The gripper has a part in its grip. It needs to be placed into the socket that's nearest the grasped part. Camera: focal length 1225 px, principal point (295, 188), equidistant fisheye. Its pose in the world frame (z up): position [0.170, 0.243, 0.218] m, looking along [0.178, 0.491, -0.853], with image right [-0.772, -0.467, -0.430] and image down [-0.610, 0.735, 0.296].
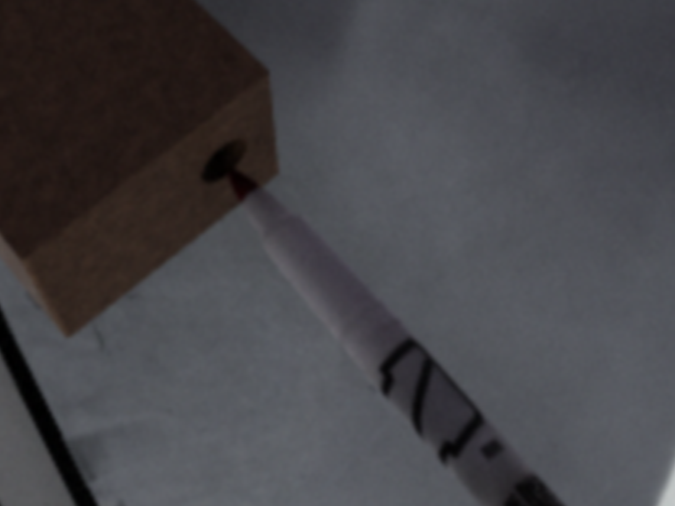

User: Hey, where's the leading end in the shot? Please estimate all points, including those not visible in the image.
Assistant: (231, 172)
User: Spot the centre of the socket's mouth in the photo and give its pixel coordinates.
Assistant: (224, 161)
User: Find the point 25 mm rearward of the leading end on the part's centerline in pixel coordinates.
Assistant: (323, 279)
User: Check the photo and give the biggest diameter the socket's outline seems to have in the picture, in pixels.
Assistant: 59 px
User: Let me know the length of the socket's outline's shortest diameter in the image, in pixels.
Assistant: 24 px
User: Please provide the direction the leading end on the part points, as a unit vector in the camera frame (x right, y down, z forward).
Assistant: [-0.60, -0.67, 0.45]
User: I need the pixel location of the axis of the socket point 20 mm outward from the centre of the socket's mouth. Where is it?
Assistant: (304, 243)
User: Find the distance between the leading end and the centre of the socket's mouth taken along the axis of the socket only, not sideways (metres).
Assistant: 0.0022 m
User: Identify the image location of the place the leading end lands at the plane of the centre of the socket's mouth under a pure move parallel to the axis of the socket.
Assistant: (223, 163)
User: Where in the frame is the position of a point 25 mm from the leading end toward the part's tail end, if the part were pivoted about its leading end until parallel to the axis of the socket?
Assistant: (333, 277)
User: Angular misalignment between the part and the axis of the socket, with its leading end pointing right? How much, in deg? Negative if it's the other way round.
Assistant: 3
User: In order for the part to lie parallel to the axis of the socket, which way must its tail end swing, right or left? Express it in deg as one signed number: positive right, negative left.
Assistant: 3
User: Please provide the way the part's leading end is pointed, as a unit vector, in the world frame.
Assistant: [0.95, 0.01, -0.32]
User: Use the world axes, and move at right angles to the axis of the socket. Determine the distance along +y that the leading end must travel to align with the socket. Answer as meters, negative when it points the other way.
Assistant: -0.0006
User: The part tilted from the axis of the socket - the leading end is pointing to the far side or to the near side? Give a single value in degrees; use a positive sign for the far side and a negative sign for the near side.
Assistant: 5
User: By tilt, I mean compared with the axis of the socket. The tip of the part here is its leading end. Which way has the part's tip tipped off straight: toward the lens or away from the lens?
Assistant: Away from the lens, by 5°.
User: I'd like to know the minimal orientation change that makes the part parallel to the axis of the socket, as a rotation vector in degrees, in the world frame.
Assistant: [0, -6, 0]
